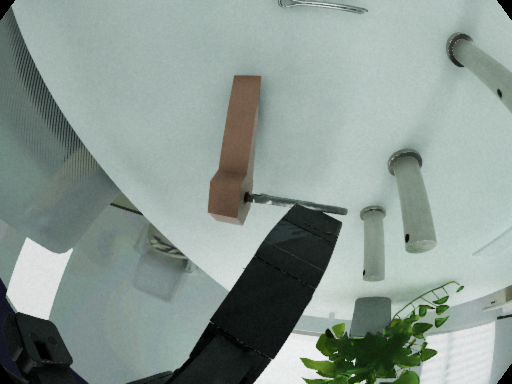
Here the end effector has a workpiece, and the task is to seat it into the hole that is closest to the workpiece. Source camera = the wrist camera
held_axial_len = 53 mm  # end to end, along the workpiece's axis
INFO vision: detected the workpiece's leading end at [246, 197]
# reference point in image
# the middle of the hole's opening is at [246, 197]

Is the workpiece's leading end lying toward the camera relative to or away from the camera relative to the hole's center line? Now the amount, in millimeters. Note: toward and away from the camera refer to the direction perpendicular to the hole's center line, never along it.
Unclear from this view: somewhere between 11 mm toward and 0 mm. I'd look again from closer, or from another side.

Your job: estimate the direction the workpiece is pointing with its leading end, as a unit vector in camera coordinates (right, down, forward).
[-0.97, -0.14, 0.18]

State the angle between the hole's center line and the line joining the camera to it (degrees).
77°

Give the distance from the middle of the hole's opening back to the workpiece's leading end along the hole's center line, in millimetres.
1 mm

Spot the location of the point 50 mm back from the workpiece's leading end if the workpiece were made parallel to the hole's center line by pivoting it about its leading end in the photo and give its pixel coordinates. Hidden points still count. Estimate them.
[340, 211]

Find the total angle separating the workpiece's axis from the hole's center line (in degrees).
1°
